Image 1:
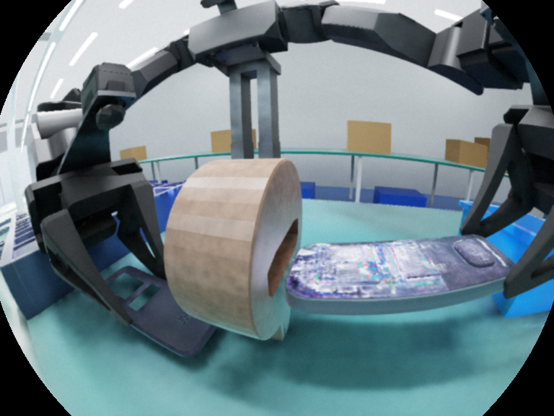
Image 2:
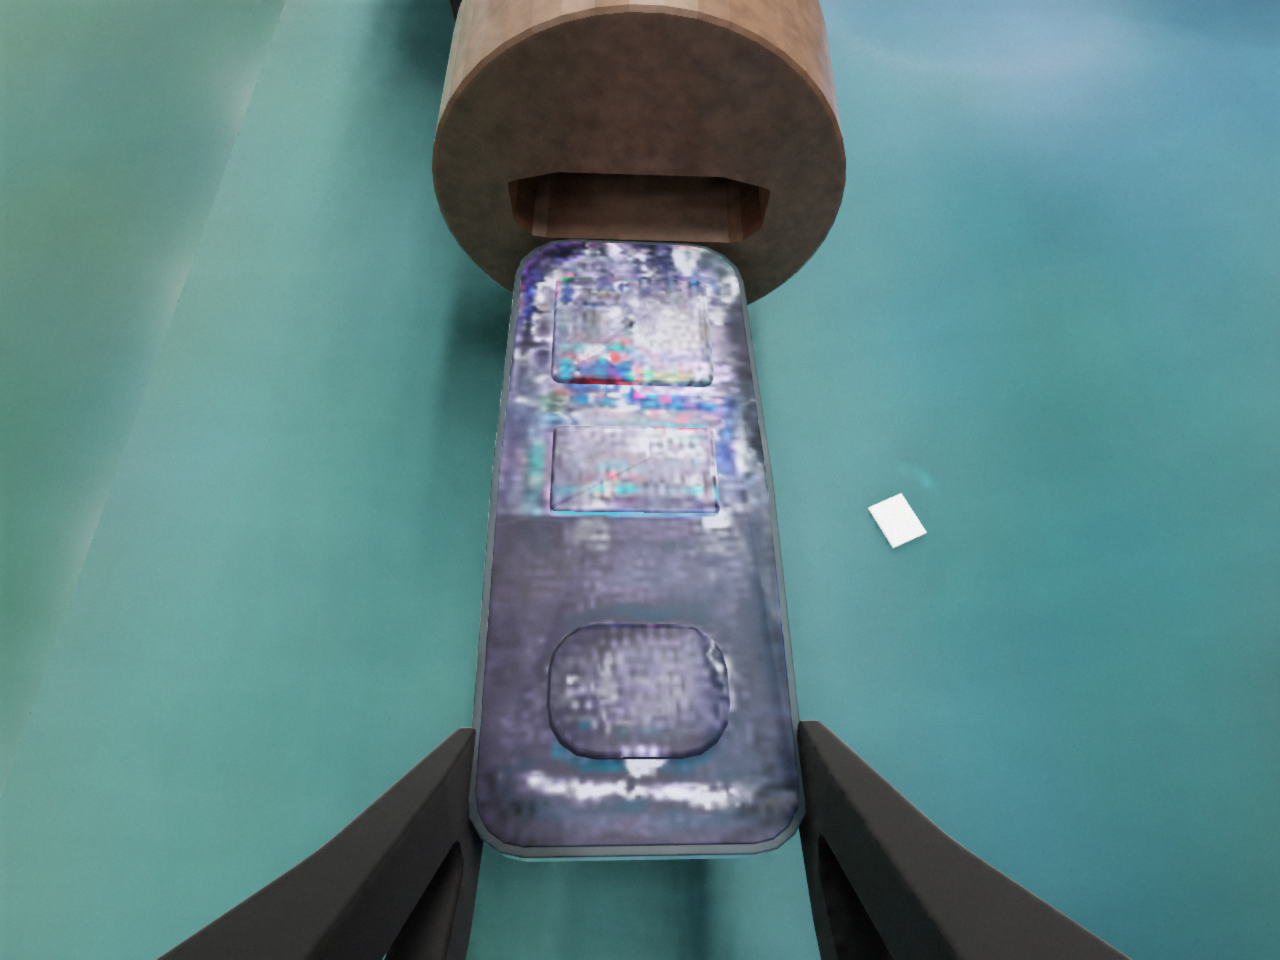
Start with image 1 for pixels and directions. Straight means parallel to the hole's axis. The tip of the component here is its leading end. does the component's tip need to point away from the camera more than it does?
no
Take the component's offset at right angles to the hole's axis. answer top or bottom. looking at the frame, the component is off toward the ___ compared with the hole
bottom
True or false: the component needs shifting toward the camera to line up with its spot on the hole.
True
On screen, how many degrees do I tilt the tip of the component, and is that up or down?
5.7°, up
